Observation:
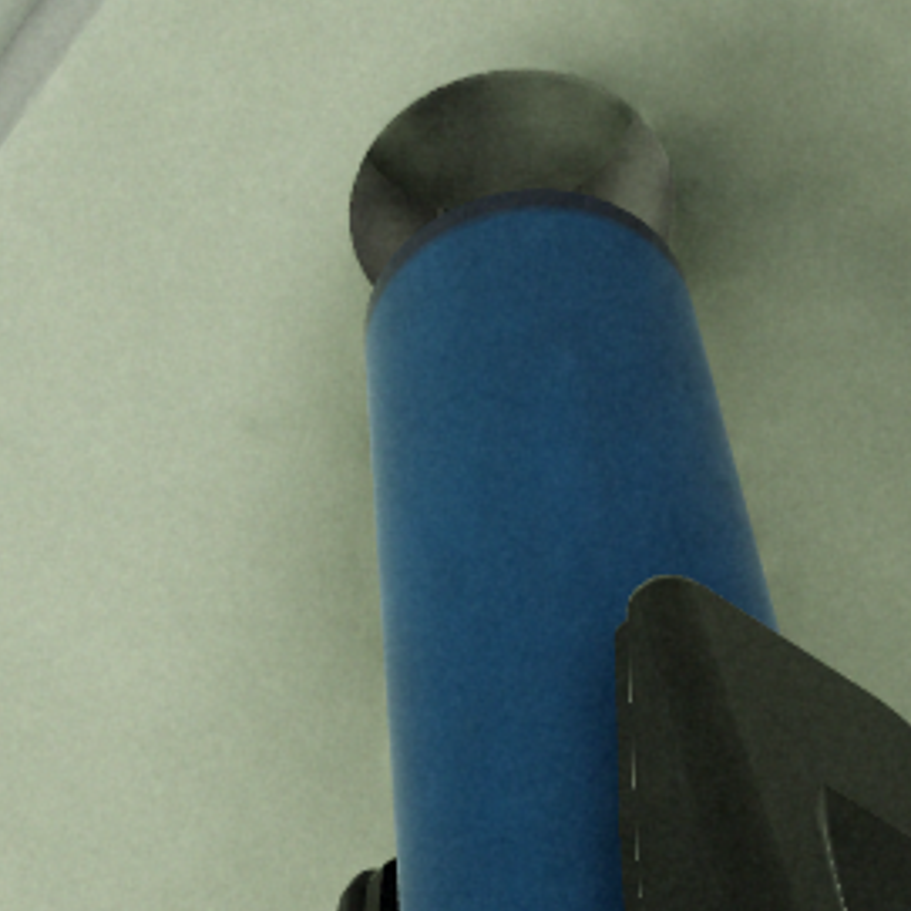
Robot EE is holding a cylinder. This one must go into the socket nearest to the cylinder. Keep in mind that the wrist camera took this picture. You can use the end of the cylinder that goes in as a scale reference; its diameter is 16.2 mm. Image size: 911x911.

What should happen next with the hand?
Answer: It's lined up and straight, so guide it straight in.
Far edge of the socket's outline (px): [534, 345]
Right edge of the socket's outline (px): [673, 189]
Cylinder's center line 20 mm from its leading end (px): [573, 592]
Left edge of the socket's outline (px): [352, 241]
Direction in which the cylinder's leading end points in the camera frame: [-0.10, -0.58, 0.81]
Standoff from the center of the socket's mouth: 9.3 mm
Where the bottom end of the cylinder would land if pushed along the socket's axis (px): [511, 223]
